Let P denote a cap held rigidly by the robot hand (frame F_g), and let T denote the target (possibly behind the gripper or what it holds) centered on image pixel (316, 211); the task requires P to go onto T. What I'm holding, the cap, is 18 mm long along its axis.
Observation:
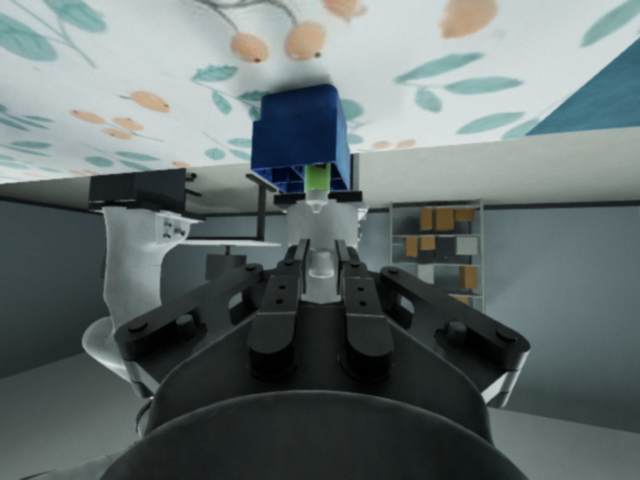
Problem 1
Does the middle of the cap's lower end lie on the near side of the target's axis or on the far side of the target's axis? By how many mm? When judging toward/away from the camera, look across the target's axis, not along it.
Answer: Unclear from this view: somewhere between 3.0 mm to the far side and 19.0 mm to the far side. A closer look or another angle would help.

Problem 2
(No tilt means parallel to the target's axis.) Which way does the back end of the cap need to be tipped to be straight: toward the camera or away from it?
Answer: The back end needs to be tipped toward the camera.

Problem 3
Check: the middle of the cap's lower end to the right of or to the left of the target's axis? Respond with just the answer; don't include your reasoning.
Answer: right

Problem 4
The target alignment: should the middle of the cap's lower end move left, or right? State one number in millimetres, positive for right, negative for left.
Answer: -4.6
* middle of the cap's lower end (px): [321, 249]
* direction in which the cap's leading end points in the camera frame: [0.02, -1.00, -0.09]
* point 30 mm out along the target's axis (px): [315, 255]
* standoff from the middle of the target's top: 25.5 mm
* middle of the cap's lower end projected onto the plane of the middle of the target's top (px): [322, 214]
